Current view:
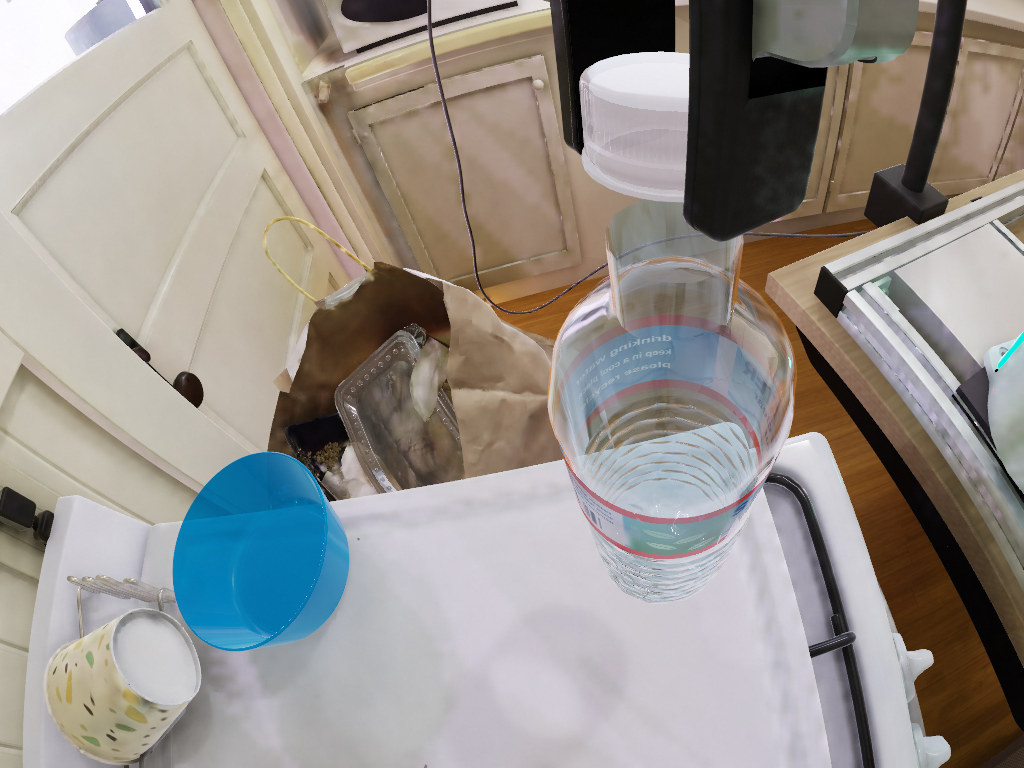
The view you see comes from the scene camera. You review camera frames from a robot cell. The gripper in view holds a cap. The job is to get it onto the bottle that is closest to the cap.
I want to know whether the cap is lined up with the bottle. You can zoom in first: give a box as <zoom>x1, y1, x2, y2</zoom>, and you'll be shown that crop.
<zoom>490, 0, 870, 380</zoom>
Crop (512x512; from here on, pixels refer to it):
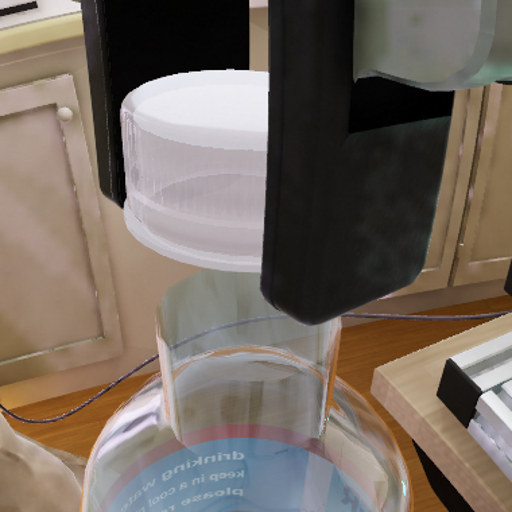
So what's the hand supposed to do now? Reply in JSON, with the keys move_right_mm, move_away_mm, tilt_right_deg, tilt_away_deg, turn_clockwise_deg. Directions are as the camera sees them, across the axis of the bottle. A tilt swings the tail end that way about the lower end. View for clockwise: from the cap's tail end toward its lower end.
{"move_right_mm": 0.4, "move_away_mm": -3.5, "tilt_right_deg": -3, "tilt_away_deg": -5, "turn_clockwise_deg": 0}
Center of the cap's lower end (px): (241, 212)
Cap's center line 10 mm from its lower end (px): (240, 136)
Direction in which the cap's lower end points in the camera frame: [0.16, 0.61, 0.77]
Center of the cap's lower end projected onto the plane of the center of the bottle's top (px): (244, 298)
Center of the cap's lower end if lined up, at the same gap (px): (244, 228)
